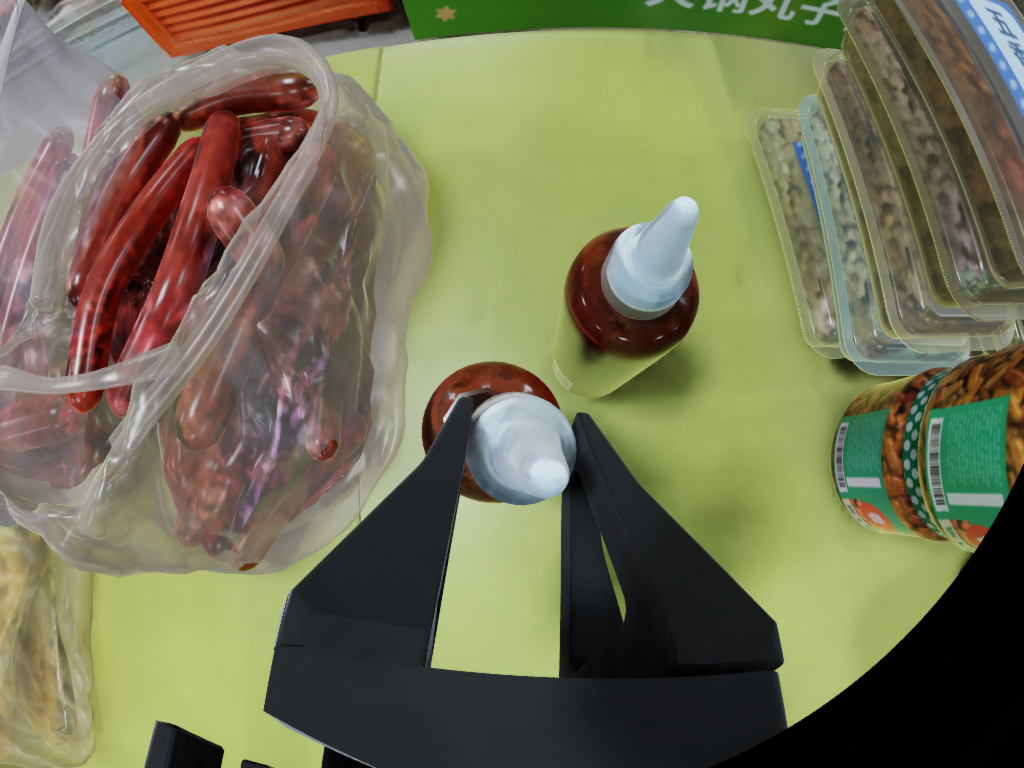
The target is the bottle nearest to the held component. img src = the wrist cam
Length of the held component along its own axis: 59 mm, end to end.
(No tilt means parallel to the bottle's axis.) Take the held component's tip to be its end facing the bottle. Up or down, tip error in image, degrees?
Up 9°
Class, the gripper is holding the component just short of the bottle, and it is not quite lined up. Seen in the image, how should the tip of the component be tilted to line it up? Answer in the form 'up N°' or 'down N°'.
down 9°
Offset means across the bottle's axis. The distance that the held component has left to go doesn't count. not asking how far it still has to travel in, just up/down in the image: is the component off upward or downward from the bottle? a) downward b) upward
a
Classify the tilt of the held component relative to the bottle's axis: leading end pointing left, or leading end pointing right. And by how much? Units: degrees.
Left, 9 deg
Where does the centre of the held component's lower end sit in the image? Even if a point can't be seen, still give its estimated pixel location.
[513, 442]
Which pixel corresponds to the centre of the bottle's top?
[481, 425]
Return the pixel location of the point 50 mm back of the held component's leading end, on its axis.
[542, 472]
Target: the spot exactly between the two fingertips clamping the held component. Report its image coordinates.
[520, 421]
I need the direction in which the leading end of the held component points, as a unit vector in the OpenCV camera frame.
[-0.10, 0.00, 0.99]
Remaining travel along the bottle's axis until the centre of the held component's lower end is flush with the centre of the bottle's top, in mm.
Unclear from nearly end-on: about 0 to 15 mm. A look from the side would help.
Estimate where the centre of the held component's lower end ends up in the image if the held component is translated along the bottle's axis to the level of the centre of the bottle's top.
[515, 443]
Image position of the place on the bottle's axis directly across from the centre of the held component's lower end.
[478, 423]
